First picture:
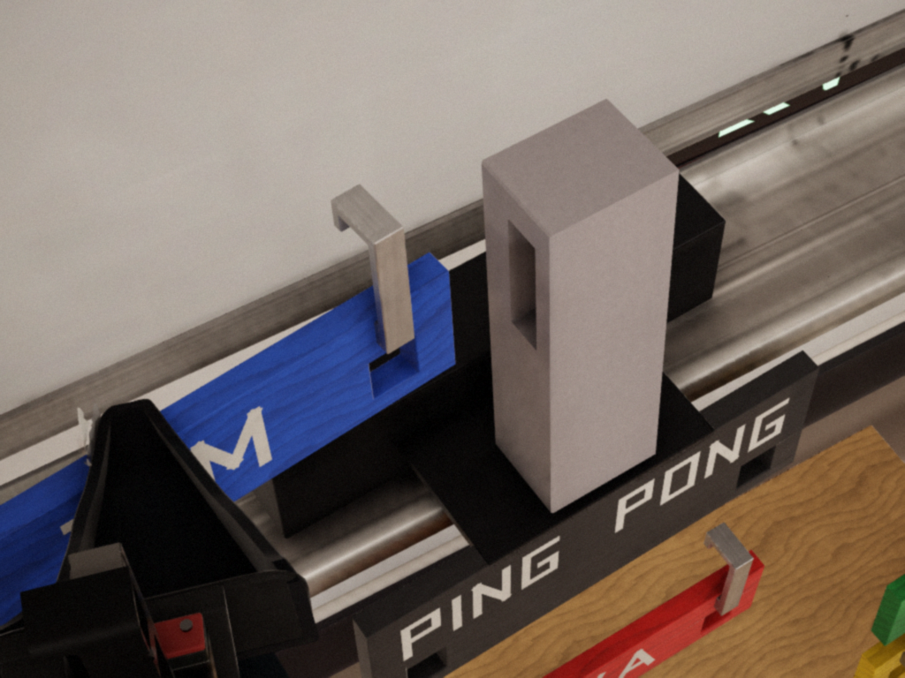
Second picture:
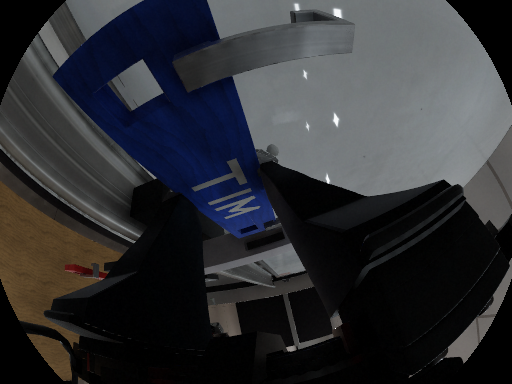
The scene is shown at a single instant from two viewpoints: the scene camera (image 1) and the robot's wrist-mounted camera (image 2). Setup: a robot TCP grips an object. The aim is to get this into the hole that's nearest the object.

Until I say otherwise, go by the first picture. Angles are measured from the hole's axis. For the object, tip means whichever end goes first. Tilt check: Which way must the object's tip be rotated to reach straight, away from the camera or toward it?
The tip must be rotated 3° toward the camera.
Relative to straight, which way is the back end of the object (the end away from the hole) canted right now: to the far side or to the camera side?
Camera side
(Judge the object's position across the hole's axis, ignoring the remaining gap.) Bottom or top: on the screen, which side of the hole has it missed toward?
top
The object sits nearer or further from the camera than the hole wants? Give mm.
Further, 4.6 mm.
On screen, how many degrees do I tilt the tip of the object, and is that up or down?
3°, down
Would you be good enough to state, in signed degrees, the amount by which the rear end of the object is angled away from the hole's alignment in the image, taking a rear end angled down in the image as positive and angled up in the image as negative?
+3°
